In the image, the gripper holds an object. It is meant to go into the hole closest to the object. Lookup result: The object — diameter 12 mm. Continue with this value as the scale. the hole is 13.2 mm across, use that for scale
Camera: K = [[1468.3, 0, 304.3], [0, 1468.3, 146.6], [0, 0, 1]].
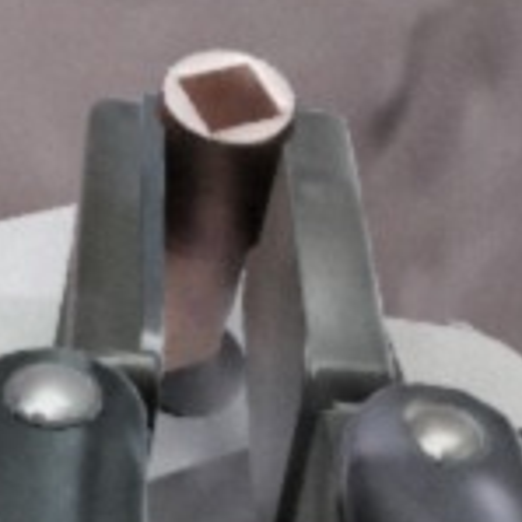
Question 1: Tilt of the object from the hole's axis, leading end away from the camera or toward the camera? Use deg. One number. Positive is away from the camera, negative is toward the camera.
-4
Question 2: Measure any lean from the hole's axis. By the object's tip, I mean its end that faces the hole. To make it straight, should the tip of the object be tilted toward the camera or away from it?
The tip should be tilted 4° away from the camera.
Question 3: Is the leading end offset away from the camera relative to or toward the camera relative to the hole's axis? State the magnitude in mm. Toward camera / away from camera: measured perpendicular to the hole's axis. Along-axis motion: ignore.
3 mm toward
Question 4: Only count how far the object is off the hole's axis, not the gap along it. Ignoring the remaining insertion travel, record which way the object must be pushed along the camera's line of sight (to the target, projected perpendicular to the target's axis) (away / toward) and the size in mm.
Away, 3 mm
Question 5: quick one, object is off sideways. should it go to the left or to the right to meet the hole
to the right
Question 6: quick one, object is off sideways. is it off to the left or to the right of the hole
to the left
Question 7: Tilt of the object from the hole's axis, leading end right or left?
right
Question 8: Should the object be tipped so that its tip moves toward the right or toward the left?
Its tip should move toward the left.
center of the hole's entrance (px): [184, 361]
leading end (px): [178, 342]
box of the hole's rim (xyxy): [122, 308, 245, 418]
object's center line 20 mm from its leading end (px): [206, 207]
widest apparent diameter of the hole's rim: 127 px
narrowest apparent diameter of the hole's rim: 107 px
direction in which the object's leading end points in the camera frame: [-0.19, 0.70, 0.69]
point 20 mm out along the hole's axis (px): [229, 253]
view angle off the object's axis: 38 deg
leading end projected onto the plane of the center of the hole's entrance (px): [163, 378]
